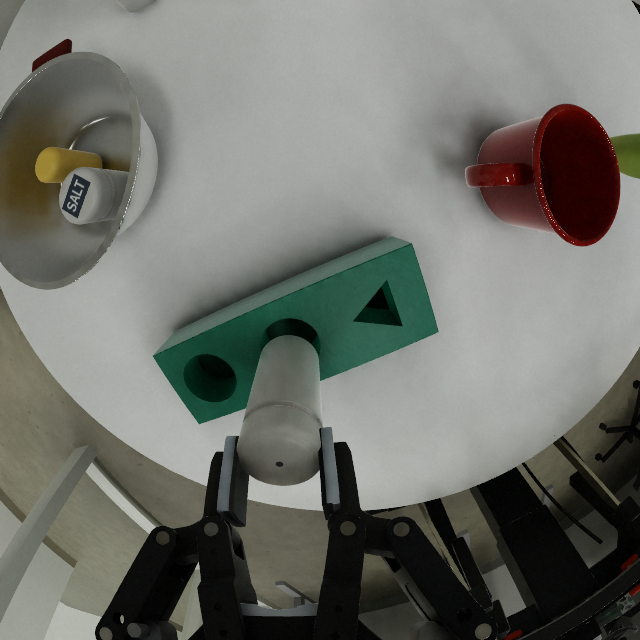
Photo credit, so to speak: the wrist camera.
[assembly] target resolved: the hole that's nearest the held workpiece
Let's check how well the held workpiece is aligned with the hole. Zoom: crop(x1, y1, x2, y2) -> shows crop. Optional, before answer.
crop(170, 270, 400, 500)
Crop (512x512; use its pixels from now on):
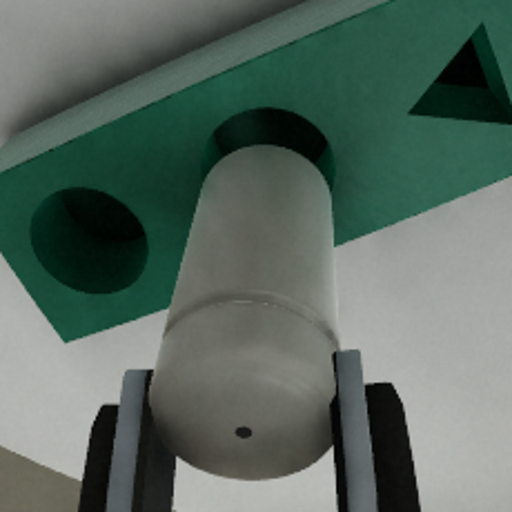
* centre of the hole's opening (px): (267, 171)
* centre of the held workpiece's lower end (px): (266, 200)
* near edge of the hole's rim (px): (273, 107)
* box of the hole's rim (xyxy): [200, 107, 335, 229]
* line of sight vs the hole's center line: 25°
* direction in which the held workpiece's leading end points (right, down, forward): [-0.03, -0.38, 0.92]
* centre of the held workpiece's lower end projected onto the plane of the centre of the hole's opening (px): (266, 190)
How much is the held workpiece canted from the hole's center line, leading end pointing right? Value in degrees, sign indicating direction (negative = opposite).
+1
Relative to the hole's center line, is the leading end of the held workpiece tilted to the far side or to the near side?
near side
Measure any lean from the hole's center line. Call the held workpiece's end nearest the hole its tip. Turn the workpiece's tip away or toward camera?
away
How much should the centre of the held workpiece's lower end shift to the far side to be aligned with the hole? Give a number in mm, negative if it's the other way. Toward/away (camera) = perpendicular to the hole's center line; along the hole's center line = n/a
-6.2
